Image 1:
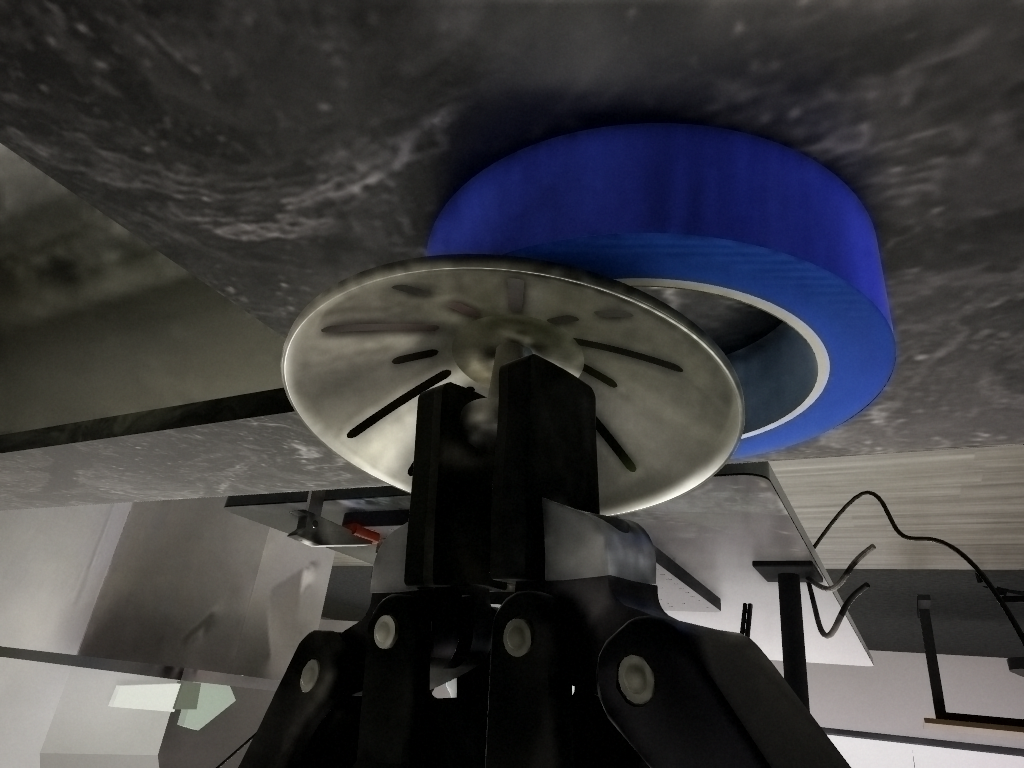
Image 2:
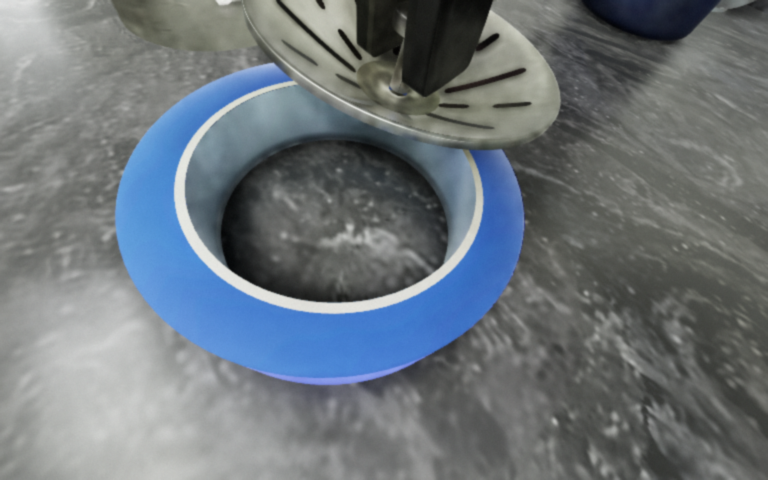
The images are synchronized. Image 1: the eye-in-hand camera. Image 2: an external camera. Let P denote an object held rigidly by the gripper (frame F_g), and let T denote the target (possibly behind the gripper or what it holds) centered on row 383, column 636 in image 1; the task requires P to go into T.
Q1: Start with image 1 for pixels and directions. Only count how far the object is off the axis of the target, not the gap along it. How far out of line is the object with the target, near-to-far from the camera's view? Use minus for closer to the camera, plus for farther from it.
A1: -20.4 mm
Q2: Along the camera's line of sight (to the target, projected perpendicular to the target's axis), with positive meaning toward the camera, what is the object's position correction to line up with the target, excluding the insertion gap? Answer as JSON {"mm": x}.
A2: {"mm": -20.4}
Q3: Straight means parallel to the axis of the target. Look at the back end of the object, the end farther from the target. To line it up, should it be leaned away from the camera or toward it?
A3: Away
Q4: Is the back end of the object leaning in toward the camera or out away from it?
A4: toward
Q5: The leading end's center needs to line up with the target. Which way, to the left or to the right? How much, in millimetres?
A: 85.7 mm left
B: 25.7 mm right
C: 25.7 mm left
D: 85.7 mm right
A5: B
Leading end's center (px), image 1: (519, 351)
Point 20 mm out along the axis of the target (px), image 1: (633, 464)
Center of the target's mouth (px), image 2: (340, 167)
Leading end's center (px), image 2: (398, 91)
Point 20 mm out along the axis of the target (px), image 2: (341, 101)
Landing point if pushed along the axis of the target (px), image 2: (395, 107)
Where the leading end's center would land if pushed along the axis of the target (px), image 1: (521, 329)
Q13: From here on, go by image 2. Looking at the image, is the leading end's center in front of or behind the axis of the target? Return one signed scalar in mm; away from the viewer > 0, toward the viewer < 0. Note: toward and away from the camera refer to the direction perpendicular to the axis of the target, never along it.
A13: 29.6
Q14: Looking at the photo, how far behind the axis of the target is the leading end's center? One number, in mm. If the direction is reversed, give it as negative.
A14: 29.6
